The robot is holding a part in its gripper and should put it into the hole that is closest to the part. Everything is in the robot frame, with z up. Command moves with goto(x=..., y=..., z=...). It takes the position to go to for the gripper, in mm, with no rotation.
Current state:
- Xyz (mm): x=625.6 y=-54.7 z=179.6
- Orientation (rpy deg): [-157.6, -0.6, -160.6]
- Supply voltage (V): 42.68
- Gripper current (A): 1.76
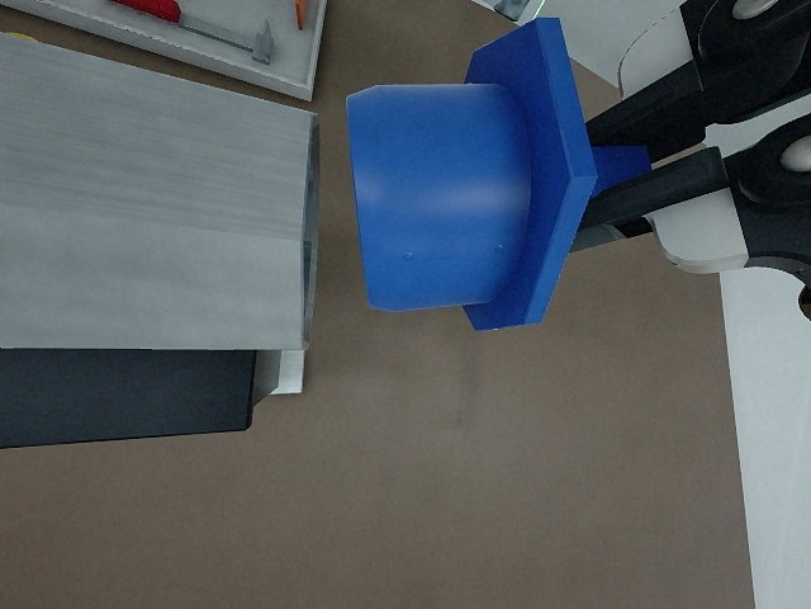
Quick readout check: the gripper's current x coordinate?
625.6 mm
